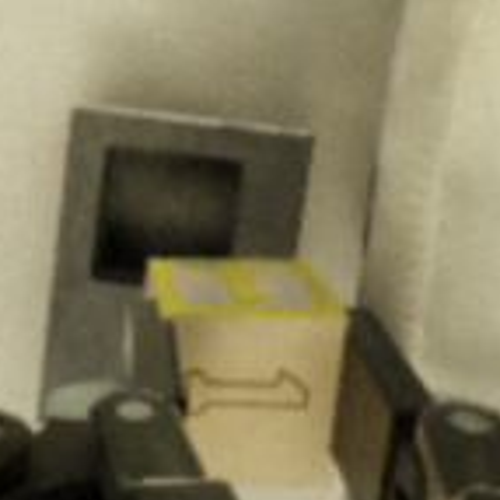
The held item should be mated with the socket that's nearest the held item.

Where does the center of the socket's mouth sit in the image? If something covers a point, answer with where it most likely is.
(164, 222)

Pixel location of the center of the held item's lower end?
(222, 334)

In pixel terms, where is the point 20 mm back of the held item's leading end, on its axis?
(237, 378)

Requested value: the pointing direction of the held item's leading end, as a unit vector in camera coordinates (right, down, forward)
[0.00, -0.29, 0.96]

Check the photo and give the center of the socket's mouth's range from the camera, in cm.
23.0 cm

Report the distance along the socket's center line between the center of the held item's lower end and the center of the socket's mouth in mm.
Unclear when looking along the axis: roughly 22 to 46 mm. A look from the side would settle it.

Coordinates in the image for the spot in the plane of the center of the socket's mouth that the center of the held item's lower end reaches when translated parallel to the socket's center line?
(227, 295)

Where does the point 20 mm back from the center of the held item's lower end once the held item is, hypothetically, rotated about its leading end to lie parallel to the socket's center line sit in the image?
(219, 361)

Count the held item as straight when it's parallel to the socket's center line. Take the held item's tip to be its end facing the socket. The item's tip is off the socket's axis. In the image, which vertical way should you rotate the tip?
Down

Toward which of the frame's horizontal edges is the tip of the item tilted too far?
Toward the top edge

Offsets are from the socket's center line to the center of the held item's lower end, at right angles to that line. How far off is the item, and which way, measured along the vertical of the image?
16.5 mm toward the bottom

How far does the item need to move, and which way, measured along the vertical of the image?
16.5 mm toward the top

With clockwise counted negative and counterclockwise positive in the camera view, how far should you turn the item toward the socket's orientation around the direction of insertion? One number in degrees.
-5.0°

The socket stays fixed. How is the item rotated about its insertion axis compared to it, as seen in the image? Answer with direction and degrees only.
counterclockwise 5.0 degrees

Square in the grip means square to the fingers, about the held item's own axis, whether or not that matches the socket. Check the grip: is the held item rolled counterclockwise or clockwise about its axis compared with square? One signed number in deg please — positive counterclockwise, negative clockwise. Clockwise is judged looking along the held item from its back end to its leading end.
+1.4

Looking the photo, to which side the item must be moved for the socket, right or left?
Left

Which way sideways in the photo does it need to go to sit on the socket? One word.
left
